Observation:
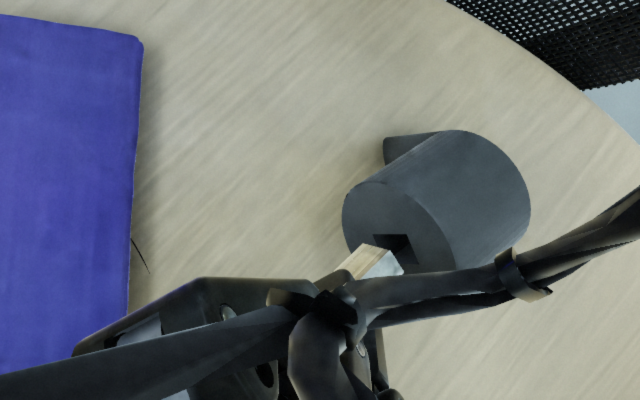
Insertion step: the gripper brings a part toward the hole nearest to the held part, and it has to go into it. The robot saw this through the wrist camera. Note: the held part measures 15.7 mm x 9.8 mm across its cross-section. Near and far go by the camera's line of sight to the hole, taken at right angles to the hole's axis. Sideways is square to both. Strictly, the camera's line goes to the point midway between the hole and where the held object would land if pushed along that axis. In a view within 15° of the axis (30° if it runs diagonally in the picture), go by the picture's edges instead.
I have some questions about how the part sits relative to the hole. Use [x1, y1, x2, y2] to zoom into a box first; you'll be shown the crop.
[340, 190, 470, 320]
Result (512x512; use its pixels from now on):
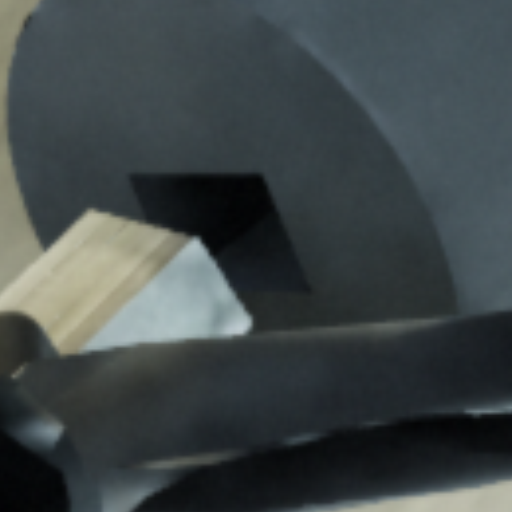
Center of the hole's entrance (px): (217, 232)
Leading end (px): (172, 263)
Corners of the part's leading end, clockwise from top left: (92, 206), (202, 233), (256, 321), (144, 290)
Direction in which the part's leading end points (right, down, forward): [0.70, -0.62, 0.36]
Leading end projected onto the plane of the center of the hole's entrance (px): (234, 215)
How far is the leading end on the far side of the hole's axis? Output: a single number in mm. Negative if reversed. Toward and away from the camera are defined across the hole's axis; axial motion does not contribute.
-3
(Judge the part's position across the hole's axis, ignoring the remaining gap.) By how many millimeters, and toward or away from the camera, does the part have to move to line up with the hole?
3 mm away from the camera.
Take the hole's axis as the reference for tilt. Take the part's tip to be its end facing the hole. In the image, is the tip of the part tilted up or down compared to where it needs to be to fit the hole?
up
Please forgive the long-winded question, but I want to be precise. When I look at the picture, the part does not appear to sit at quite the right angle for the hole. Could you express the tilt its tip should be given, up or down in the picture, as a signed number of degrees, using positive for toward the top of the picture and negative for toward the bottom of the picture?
-7°
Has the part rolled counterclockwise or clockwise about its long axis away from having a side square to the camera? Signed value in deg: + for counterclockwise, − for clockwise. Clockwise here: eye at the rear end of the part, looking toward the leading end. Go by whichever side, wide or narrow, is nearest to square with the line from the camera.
-32
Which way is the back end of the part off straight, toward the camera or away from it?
Away from the camera, by 13°.
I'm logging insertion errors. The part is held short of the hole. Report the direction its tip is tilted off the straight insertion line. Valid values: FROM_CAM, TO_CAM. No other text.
TO_CAM
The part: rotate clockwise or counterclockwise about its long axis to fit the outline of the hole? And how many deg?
3° counterclockwise
